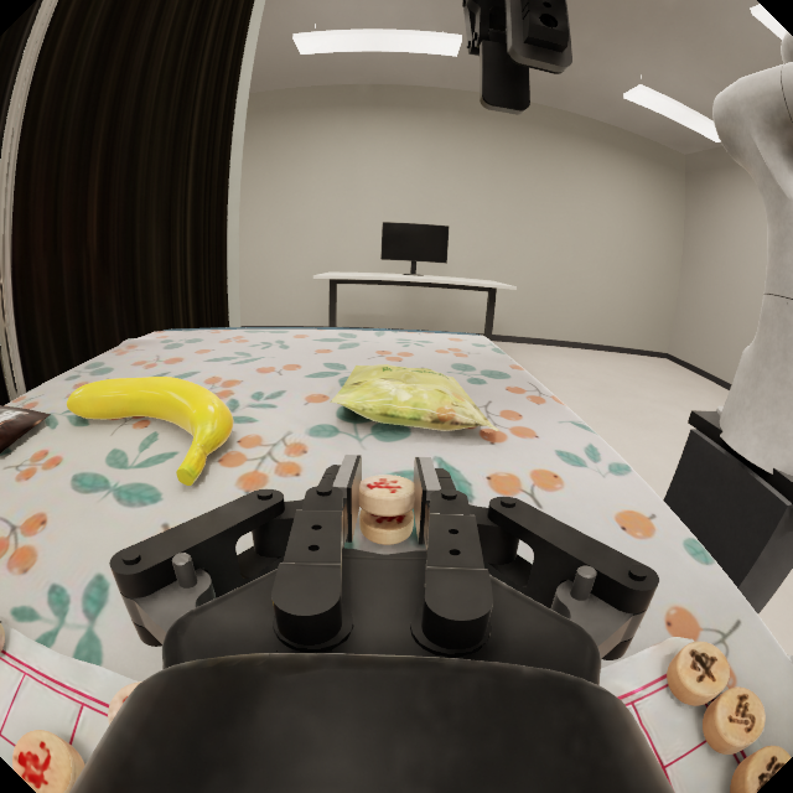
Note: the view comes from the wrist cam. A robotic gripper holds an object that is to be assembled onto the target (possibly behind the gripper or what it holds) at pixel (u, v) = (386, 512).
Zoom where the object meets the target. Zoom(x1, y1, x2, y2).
zoom(300, 450, 430, 580)
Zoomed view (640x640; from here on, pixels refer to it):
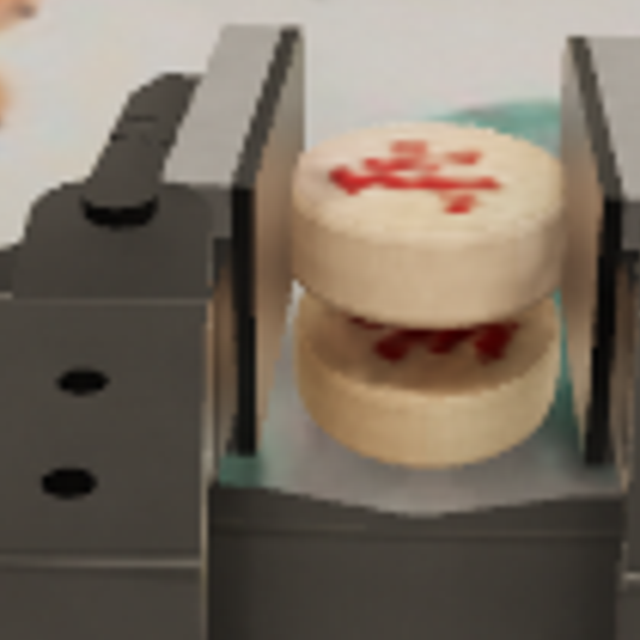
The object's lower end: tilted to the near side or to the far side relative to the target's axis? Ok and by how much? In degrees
12° to the near side
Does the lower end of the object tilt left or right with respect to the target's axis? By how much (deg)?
1° right
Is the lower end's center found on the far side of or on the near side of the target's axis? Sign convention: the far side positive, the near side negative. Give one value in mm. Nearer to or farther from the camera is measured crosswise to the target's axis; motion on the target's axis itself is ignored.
-5.0
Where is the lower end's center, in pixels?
[427, 269]
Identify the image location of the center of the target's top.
[428, 310]
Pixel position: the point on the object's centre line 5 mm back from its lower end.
[428, 218]
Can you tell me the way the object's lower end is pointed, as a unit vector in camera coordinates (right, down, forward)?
[-0.03, 0.99, 0.16]
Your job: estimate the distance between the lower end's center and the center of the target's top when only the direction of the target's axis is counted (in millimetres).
8.8
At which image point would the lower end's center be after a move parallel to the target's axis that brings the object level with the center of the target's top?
[424, 345]
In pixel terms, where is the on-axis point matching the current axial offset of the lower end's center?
[431, 235]
